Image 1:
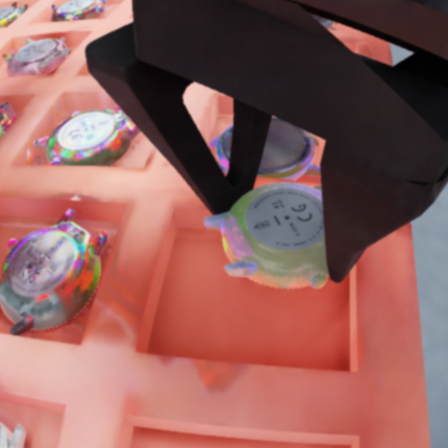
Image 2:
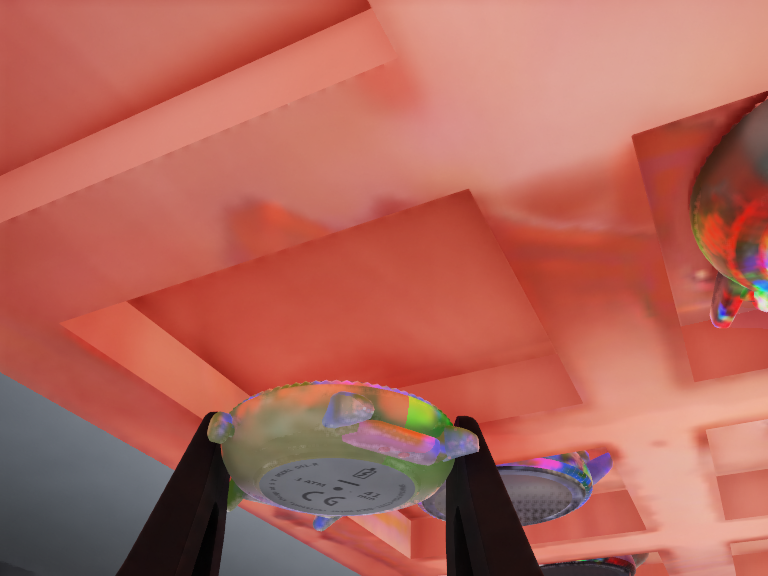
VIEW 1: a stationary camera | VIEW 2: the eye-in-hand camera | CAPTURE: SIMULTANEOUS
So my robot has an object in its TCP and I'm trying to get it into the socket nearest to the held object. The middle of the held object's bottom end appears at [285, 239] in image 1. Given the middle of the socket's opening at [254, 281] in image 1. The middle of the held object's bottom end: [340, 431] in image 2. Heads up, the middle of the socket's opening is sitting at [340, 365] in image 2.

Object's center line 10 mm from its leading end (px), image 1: [287, 219]
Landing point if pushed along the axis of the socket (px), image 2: [341, 416]
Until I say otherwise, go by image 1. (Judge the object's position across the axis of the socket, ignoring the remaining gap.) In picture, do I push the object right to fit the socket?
No
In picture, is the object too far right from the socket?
Yes
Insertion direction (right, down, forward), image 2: [0.02, -0.79, 0.61]
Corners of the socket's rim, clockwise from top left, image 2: [55, 322], [470, 186], [585, 403], [269, 463]
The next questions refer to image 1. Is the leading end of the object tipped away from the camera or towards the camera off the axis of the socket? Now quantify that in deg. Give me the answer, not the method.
0.8° towards
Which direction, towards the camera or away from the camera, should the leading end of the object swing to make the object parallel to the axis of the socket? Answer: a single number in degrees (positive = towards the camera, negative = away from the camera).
-0.8
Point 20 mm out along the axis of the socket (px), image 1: [254, 242]
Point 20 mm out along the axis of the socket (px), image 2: [332, 481]
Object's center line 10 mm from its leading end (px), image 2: [337, 483]
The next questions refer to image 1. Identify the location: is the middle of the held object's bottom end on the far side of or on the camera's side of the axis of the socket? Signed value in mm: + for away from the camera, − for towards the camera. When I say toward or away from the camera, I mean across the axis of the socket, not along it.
+15.8
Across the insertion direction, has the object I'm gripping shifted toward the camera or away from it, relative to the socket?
It has shifted away from the camera.
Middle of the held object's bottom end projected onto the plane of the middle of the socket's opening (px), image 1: [285, 244]
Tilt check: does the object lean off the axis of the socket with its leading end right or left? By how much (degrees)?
0.7° right
